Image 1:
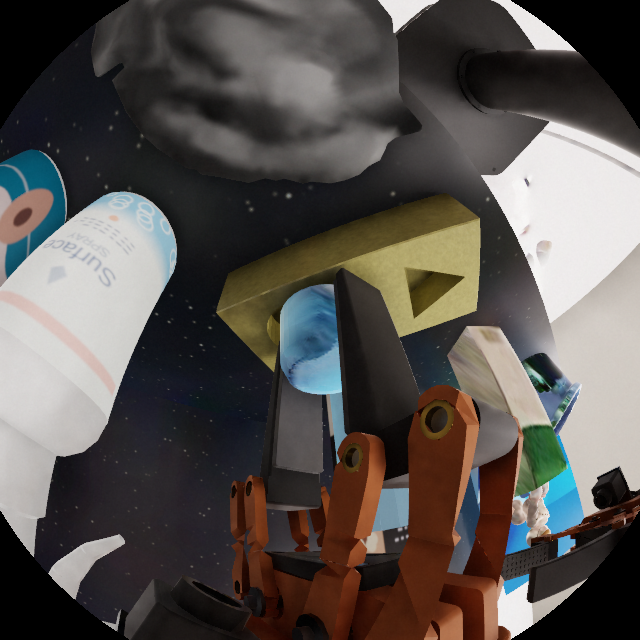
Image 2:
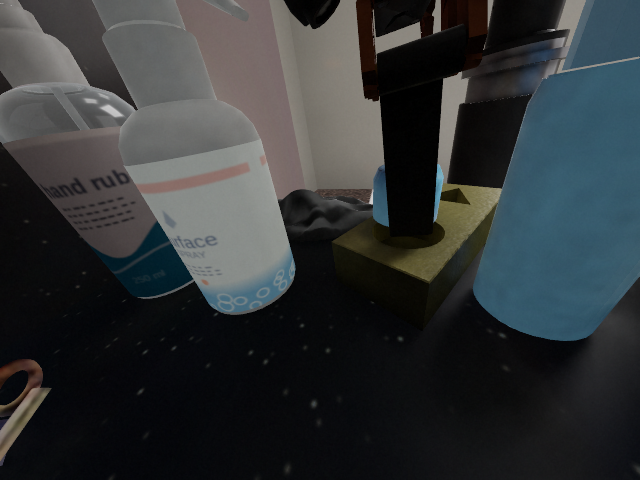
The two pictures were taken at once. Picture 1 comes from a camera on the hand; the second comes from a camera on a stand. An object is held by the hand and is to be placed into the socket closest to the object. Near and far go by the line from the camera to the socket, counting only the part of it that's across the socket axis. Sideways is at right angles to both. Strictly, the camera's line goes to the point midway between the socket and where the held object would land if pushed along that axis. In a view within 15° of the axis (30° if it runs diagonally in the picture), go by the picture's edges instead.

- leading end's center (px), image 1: (322, 317)
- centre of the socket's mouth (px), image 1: (307, 329)
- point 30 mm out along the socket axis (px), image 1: (311, 381)
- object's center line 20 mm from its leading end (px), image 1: (327, 353)
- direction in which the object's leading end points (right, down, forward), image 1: [-0.10, -0.72, 0.68]
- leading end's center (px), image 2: (403, 214)
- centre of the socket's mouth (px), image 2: (406, 230)
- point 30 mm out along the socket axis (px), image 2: (409, 181)
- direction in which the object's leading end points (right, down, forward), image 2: [0.13, 0.85, 0.52]
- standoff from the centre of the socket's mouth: 4.0 mm
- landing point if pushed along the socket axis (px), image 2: (402, 220)
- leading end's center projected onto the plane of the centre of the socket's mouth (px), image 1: (322, 311)
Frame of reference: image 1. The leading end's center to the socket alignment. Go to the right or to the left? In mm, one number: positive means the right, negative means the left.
-7.5
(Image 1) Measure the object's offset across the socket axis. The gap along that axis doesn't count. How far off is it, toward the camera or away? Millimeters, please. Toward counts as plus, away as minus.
+11.5 mm
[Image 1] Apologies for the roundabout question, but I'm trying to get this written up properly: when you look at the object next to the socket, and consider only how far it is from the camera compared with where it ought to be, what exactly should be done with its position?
Move it farther from the camera
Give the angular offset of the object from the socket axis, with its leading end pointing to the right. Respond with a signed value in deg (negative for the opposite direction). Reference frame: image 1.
-1
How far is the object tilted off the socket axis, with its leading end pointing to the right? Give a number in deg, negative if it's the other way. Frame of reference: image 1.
-1
